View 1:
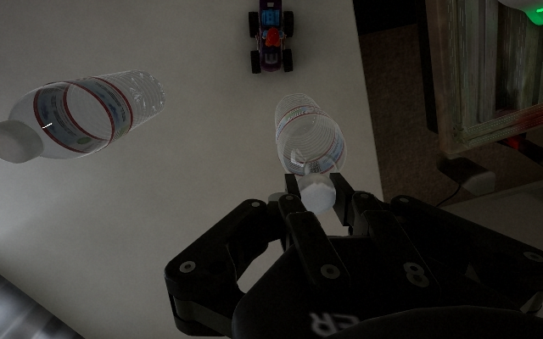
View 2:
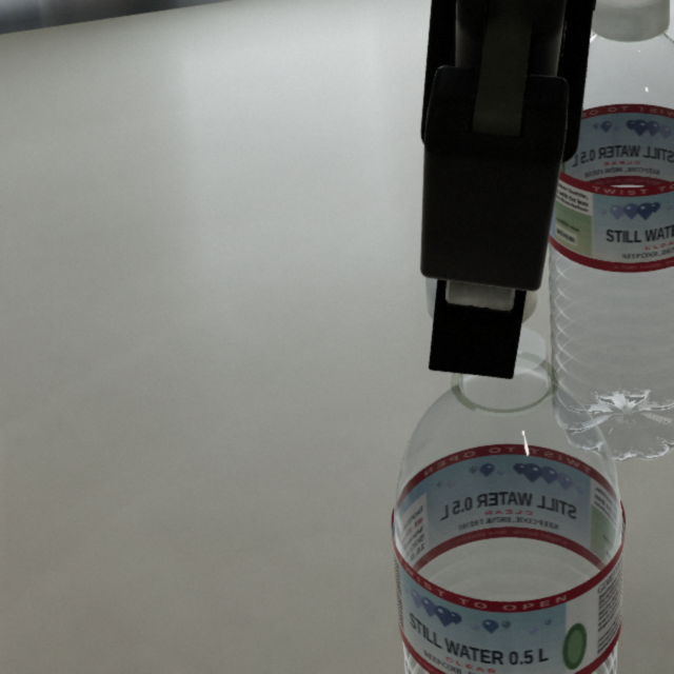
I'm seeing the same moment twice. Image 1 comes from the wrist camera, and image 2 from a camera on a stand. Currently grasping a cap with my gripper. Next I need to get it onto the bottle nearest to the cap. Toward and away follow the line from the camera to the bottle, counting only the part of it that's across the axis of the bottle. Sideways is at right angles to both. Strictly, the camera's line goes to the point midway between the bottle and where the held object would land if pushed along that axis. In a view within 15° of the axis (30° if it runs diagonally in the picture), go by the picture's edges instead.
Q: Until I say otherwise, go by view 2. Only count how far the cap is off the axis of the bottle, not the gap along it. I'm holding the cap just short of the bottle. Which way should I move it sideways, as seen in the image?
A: Right.
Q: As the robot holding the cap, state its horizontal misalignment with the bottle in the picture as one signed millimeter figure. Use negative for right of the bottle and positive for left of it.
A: +5 mm
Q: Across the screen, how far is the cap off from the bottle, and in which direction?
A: 5 mm to the left
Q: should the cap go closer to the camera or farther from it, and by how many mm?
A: closer to the camera, 9 mm
